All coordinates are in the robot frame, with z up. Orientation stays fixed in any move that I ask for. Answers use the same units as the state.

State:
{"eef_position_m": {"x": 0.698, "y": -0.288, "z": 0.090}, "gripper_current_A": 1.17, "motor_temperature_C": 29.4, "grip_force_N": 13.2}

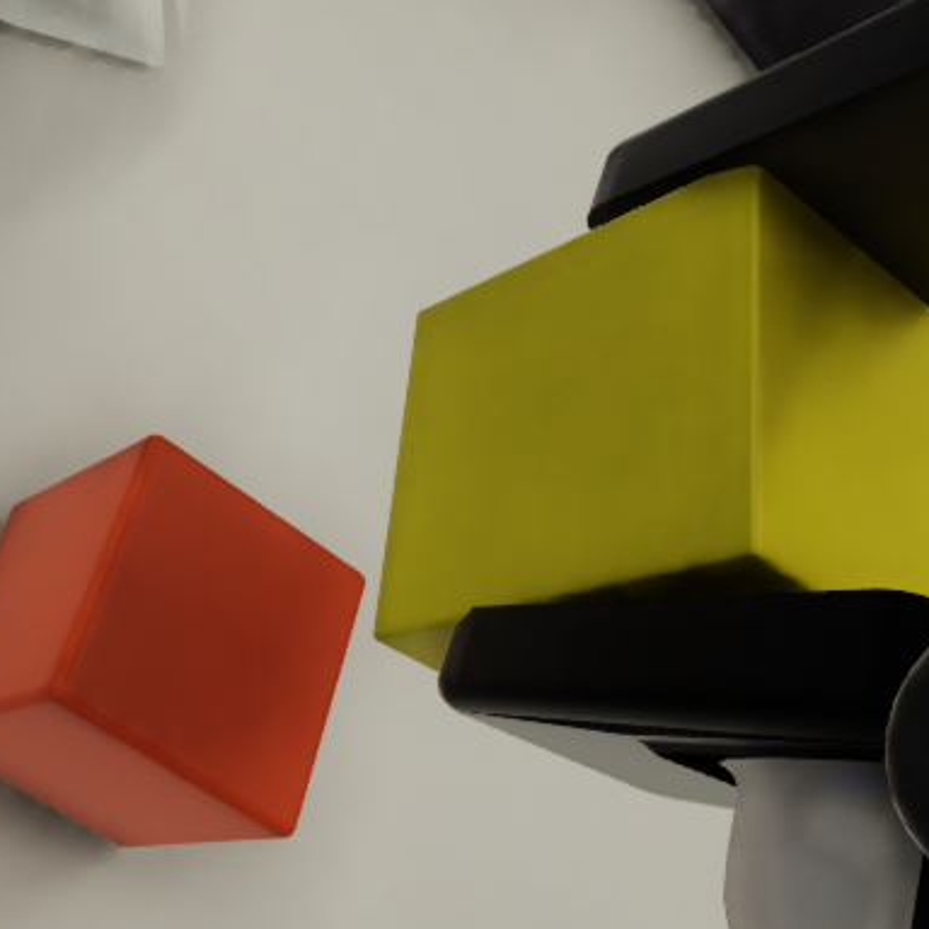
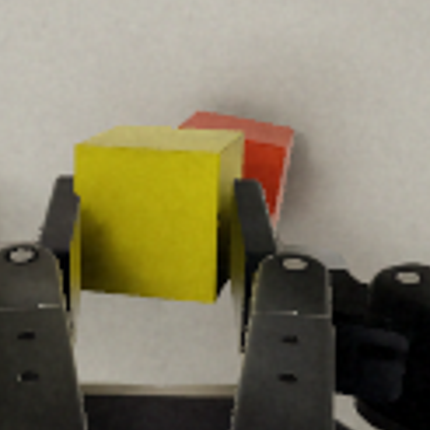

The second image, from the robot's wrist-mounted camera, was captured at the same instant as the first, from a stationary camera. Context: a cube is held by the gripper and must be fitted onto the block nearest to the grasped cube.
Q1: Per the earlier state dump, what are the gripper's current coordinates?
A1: {"x": 0.698, "y": -0.288, "z": 0.090}
